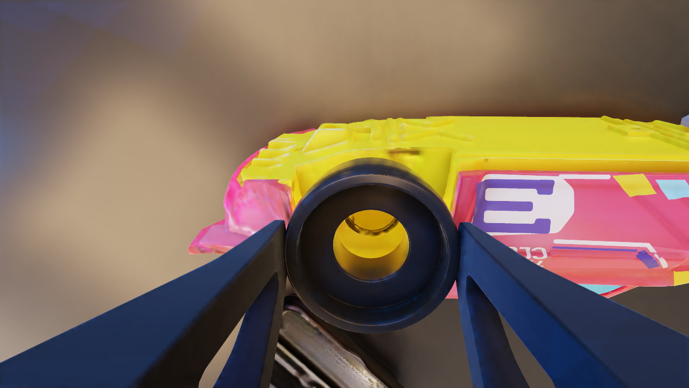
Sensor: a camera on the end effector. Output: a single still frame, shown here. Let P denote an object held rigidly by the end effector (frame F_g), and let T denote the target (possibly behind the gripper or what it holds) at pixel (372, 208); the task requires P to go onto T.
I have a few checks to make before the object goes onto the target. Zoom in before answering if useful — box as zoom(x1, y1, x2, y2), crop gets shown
zoom(250, 140, 490, 380)
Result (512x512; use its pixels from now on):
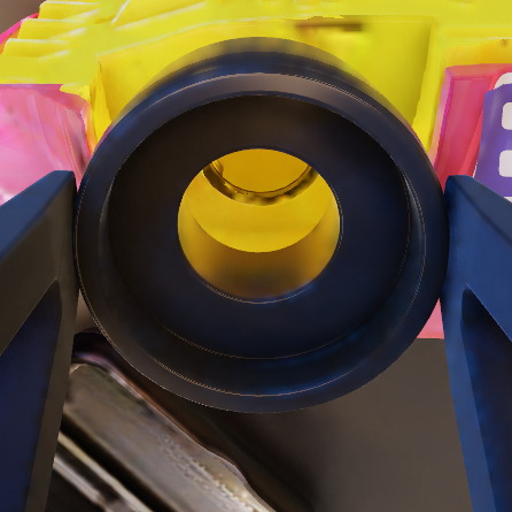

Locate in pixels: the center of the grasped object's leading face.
(257, 184)

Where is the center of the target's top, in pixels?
(260, 145)

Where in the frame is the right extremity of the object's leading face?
(411, 184)

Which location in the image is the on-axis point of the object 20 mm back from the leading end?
(258, 241)

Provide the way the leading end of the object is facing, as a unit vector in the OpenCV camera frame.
[0.05, -0.29, 0.95]

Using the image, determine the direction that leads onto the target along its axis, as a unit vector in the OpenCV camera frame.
[0.06, -0.33, 0.94]

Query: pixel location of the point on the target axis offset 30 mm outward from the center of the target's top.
(261, 236)

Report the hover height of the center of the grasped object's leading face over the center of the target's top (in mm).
3.5 mm

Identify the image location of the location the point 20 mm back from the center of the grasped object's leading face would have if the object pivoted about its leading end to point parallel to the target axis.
(257, 247)

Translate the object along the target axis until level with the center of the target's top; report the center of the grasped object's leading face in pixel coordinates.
(257, 174)

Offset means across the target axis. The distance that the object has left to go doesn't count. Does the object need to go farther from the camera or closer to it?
Closer to the camera, by 4.7 mm.

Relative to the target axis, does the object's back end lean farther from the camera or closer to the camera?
closer

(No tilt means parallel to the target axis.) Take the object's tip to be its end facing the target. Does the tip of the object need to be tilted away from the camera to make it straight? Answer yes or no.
no

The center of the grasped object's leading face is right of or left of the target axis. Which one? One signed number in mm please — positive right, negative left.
-0.5

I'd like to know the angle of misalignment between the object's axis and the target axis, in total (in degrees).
2°
